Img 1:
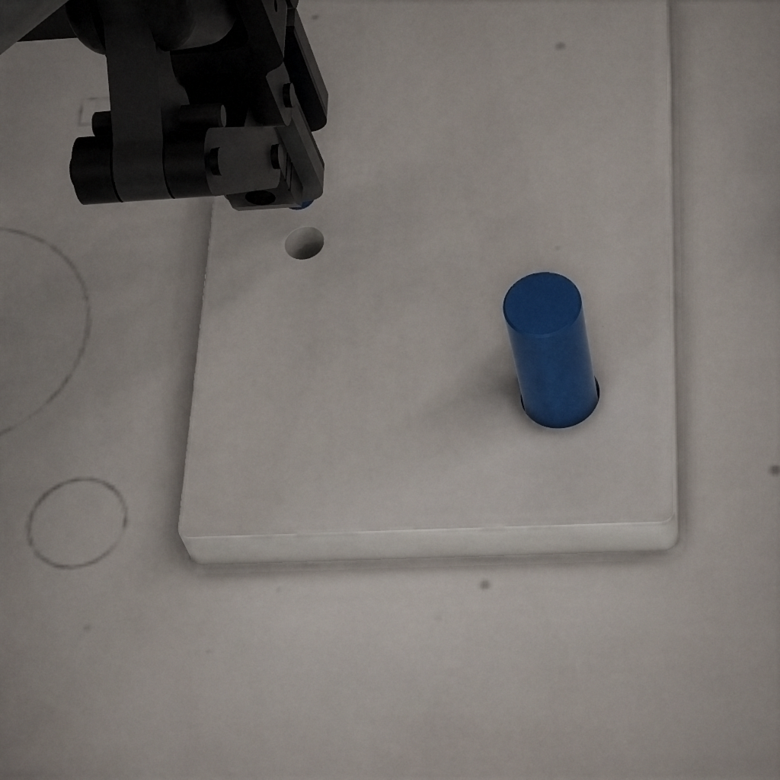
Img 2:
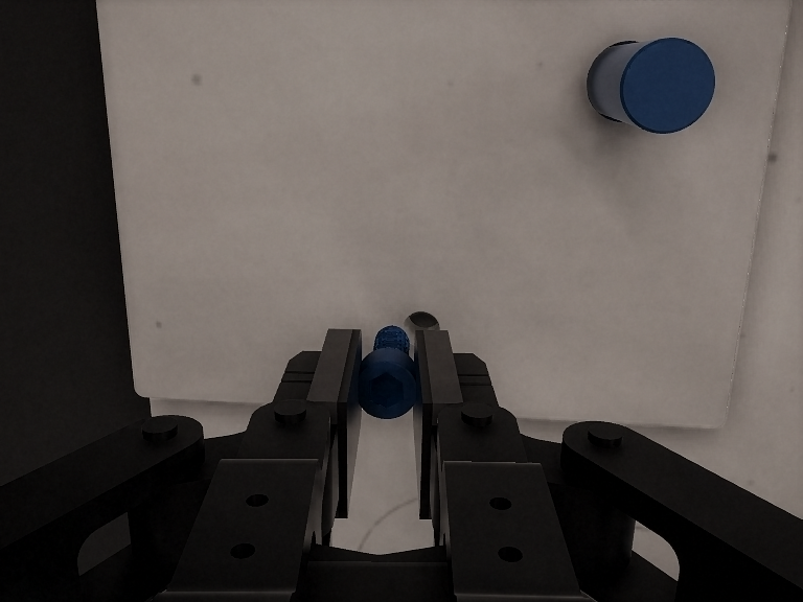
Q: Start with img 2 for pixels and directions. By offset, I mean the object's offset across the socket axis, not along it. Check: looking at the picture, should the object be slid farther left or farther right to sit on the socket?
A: Farther right
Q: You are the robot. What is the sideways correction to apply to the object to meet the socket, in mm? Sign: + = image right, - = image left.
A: +6.0 mm
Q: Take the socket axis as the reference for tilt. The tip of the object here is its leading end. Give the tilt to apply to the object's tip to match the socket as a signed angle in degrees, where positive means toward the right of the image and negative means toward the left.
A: +4°
